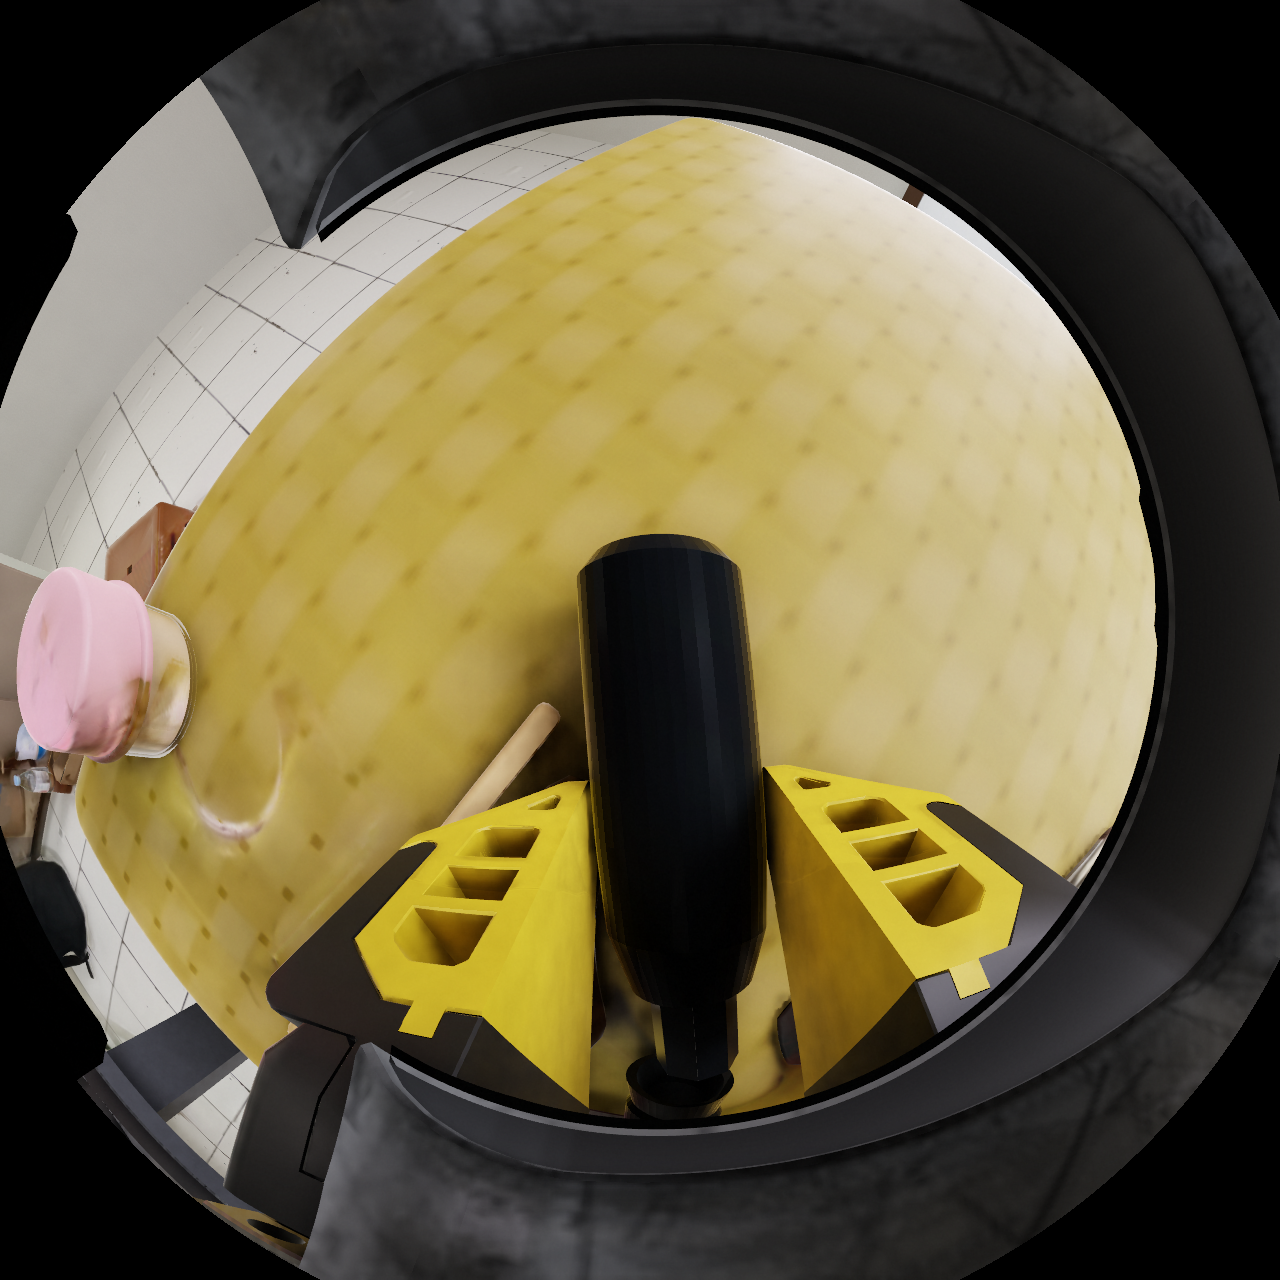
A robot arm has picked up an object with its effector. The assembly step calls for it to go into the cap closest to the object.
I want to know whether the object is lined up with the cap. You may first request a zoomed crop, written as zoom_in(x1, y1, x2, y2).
zoom_in(440, 820, 900, 1280)
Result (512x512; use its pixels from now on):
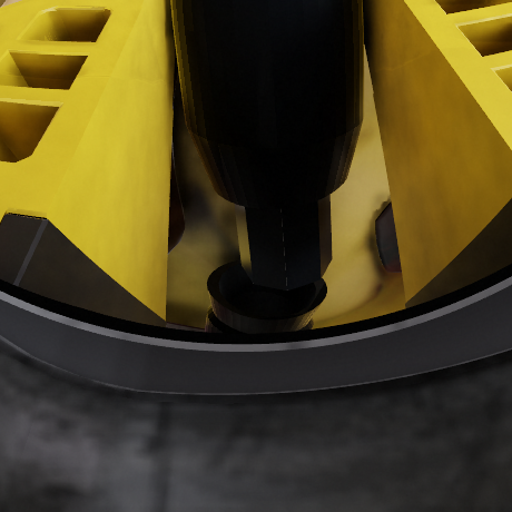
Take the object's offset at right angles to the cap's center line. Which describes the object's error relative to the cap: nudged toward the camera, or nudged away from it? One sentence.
It's nudged toward the camera.
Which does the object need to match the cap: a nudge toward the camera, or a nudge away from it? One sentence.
It needs a nudge away from the camera.
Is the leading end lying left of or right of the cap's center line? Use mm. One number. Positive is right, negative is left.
3.0
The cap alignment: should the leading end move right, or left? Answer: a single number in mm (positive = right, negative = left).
-3.0
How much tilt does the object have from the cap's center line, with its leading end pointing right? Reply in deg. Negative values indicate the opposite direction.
11
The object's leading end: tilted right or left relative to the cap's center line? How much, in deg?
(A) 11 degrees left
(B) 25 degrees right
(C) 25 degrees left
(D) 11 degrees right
D
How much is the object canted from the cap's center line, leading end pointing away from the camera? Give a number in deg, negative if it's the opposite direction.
3
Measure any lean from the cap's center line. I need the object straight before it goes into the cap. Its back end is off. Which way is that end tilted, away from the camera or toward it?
Toward the camera.
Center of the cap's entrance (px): (267, 287)
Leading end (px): (286, 263)
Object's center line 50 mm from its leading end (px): (273, 56)
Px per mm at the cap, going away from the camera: 2.6
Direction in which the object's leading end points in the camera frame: [0.08, 0.98, -0.16]
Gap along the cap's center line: 9.3 mm
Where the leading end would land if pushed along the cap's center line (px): (280, 293)
